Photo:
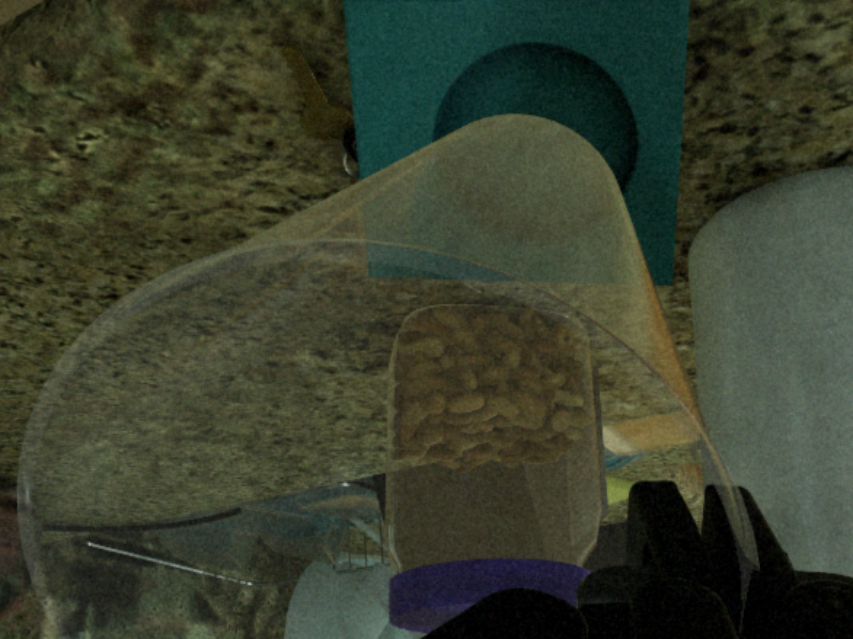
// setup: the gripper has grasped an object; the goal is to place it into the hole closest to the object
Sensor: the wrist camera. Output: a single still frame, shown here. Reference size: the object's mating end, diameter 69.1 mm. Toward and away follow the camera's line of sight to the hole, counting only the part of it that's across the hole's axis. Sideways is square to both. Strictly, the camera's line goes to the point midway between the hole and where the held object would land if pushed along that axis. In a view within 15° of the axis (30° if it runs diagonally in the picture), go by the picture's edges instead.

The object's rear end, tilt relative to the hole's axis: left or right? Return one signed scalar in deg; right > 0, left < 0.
0
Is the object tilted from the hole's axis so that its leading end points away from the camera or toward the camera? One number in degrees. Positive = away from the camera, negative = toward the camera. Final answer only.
1
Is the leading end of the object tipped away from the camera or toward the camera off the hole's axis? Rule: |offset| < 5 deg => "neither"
neither
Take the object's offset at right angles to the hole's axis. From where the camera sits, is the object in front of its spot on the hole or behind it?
behind
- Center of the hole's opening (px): (533, 149)
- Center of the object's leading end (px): (518, 215)
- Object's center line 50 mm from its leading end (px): (496, 273)
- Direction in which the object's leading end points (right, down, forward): [0.15, -0.45, 0.88]
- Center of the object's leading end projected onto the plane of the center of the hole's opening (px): (528, 189)
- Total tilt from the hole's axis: 1 deg
